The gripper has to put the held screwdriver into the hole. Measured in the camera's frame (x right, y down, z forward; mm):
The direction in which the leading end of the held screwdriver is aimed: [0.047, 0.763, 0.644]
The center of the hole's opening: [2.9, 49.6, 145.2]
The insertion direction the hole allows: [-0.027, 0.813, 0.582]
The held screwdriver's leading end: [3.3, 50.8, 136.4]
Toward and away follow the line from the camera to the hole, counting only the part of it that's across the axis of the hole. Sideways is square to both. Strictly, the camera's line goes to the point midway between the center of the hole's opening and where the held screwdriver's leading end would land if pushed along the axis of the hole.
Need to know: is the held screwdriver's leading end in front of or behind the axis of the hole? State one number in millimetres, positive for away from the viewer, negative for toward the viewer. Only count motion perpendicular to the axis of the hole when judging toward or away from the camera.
-8

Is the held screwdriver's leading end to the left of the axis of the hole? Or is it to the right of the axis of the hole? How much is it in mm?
1 mm right

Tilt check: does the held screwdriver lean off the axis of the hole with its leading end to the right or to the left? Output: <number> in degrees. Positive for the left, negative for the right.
-4

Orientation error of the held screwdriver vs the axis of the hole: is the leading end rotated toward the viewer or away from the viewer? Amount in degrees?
5° away
